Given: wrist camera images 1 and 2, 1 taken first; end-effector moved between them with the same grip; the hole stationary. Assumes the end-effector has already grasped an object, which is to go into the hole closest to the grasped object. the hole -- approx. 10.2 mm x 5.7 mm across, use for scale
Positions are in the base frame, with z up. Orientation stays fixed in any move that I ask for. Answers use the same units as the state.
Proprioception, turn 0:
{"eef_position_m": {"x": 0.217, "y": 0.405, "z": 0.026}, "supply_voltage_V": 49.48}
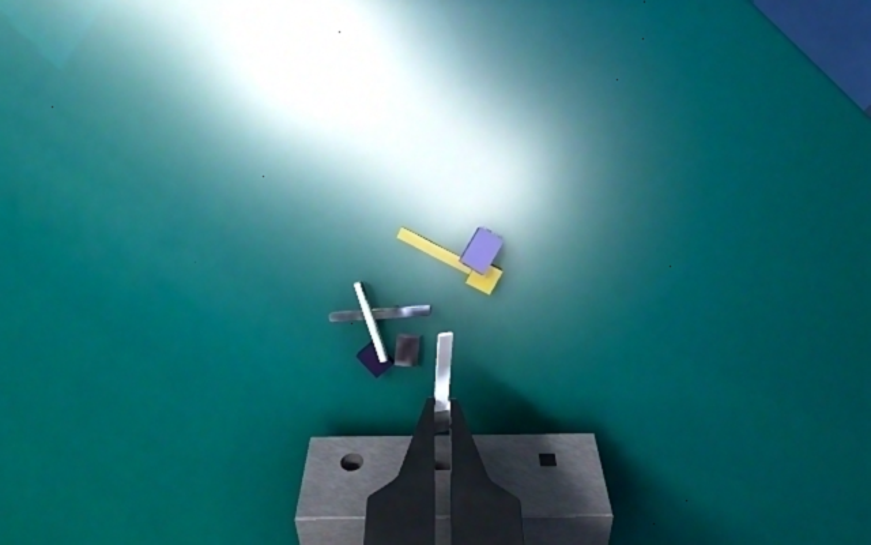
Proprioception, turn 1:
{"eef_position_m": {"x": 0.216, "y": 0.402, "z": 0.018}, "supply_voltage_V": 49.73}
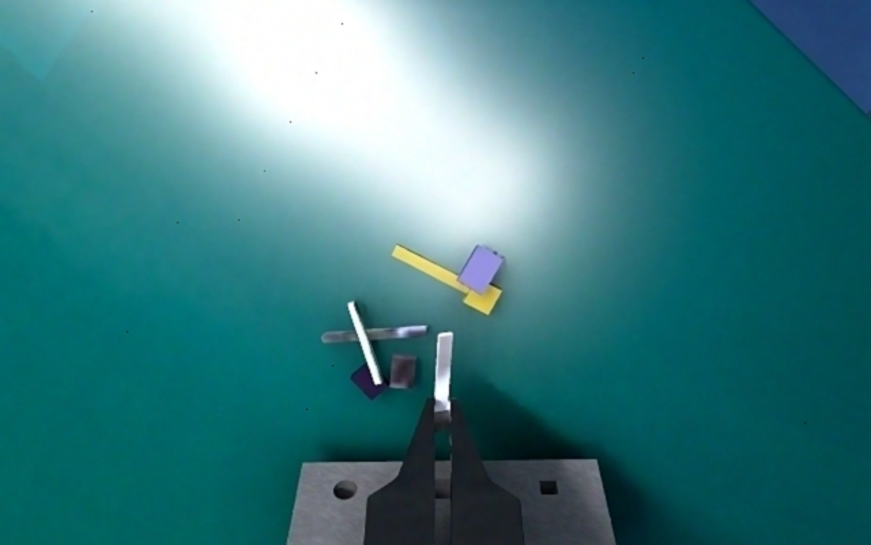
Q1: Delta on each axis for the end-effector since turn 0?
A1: {"x": -0.001, "y": -0.003, "z": -0.008}
